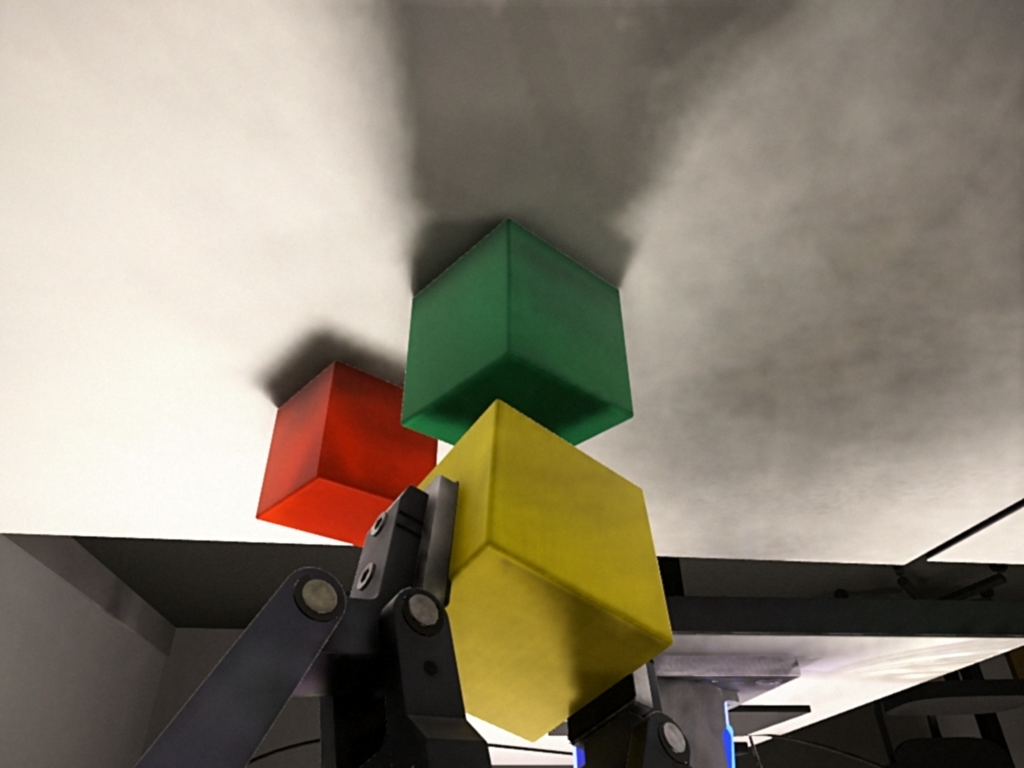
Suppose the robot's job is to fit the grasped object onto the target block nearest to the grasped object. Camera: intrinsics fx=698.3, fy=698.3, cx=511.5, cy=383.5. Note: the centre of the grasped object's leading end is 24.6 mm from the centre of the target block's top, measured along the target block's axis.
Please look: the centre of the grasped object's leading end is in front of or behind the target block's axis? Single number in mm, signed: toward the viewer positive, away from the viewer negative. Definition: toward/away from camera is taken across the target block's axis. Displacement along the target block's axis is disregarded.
-0.3

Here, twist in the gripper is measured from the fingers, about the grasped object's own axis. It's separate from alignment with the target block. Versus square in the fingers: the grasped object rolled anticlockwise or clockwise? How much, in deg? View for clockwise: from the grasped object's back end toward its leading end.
0°

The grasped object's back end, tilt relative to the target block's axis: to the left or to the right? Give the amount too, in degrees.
Left, 1°

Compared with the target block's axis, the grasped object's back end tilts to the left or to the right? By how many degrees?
Left, 1°

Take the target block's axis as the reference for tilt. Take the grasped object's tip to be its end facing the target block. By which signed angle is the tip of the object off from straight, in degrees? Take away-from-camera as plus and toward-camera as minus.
+24°

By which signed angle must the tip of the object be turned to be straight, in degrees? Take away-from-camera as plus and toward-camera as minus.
-24°
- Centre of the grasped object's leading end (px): (516, 500)
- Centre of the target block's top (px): (516, 422)
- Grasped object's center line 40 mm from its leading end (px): (514, 620)
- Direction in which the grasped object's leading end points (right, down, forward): [0.02, -0.55, 0.84]
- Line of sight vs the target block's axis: 60°
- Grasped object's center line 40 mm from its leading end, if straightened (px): (518, 652)
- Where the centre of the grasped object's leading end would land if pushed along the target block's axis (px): (516, 422)
